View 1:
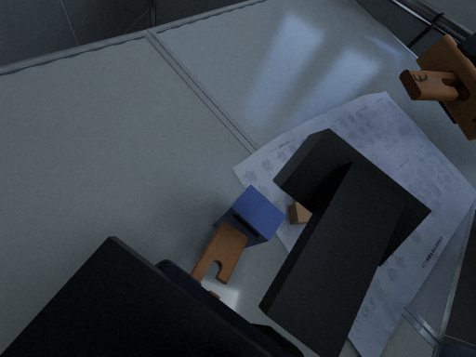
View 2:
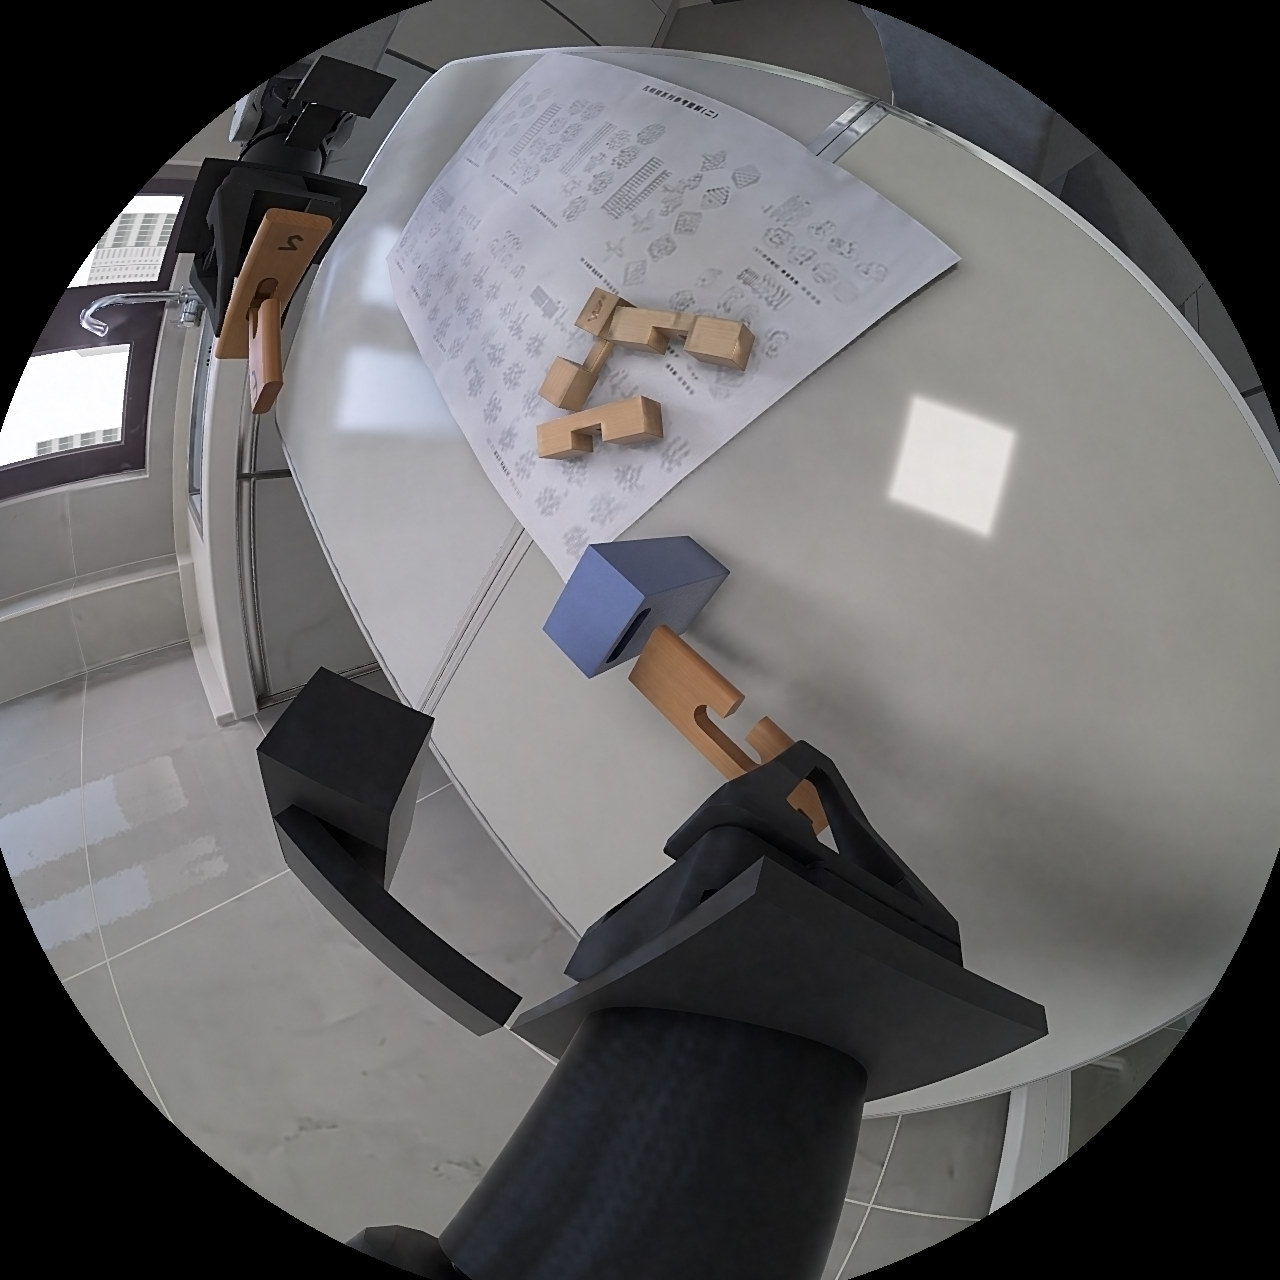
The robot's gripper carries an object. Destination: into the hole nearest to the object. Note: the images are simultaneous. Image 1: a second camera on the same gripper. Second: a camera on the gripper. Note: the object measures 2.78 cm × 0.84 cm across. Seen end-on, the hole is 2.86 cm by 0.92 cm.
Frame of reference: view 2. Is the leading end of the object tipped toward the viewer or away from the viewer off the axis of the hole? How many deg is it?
away, 13 degrees

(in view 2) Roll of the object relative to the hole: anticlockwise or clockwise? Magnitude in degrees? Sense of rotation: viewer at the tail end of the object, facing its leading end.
0 degrees

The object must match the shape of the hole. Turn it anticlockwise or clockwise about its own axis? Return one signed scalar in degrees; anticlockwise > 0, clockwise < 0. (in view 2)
0

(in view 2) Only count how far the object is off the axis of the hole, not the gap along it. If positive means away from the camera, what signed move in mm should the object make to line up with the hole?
-8.2 mm

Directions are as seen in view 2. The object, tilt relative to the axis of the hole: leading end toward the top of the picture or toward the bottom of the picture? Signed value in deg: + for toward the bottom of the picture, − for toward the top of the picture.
1
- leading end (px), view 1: [234, 231]
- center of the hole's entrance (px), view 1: [246, 225]
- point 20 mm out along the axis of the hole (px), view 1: [232, 244]
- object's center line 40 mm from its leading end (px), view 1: [211, 273]
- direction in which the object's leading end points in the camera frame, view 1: [0.43, -0.64, 0.63]
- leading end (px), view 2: [647, 653]
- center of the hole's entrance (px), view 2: [628, 636]
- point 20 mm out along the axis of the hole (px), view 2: [665, 673]
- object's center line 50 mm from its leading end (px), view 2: [740, 742]
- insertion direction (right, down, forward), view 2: [-0.69, -0.68, 0.25]
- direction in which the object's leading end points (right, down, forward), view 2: [-0.64, -0.61, 0.46]
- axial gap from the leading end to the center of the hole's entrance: 7.9 mm
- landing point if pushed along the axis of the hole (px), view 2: [633, 639]
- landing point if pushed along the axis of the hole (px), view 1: [240, 224]
